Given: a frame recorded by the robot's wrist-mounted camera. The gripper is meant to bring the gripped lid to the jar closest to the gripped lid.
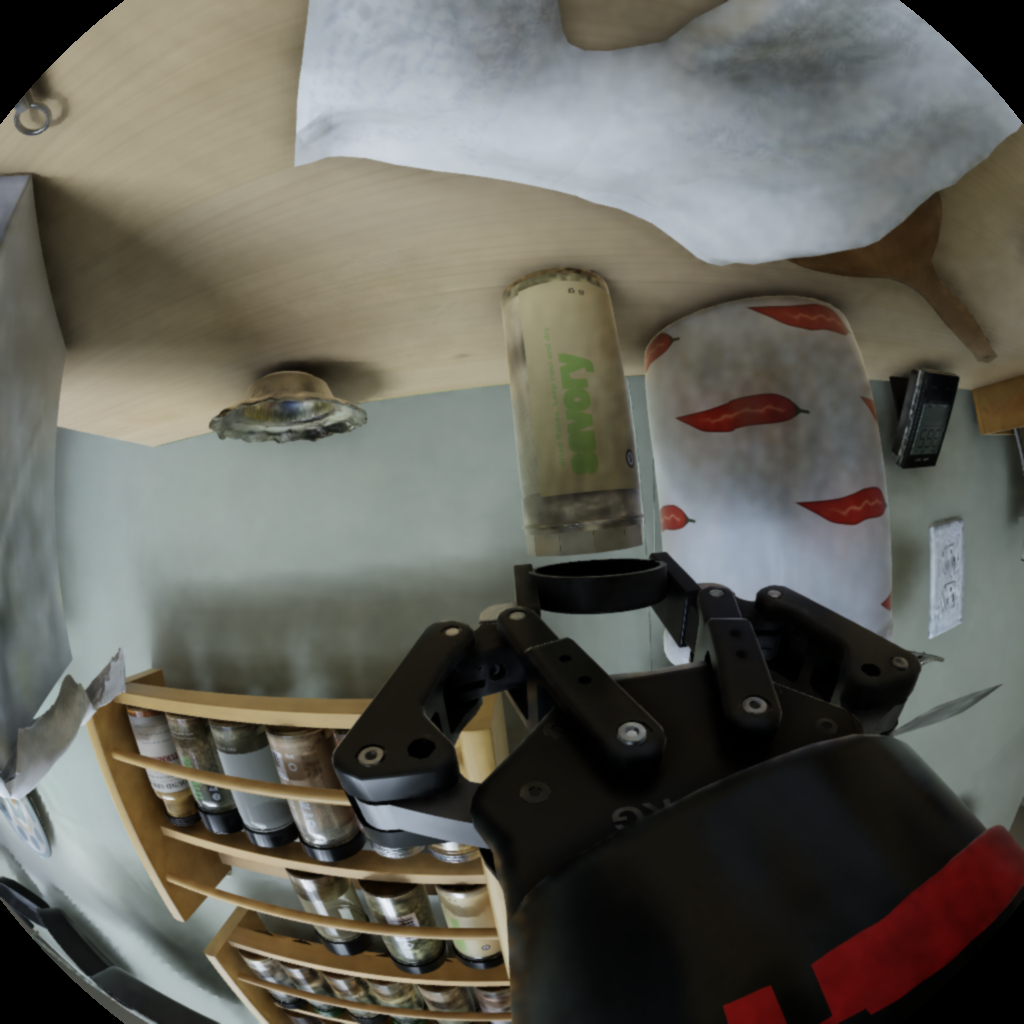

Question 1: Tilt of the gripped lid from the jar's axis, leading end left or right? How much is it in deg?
2° right

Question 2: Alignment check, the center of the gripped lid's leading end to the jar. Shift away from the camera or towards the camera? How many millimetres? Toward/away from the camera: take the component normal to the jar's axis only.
Can't tell exactly from this view: probably between 9.0 mm towards and 11.0 mm away. A closer look or another angle would help.

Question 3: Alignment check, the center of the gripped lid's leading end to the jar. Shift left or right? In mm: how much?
3.6 mm left

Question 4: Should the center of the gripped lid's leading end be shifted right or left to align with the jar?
left
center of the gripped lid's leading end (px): [597, 566]
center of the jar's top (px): [585, 548]
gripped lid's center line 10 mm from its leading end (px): [598, 594]
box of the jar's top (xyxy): [528, 541, 643, 556]
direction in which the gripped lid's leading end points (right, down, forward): [-0.06, -1.00, 0.01]
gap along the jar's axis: 6.3 mm
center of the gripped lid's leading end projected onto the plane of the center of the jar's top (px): [595, 549]
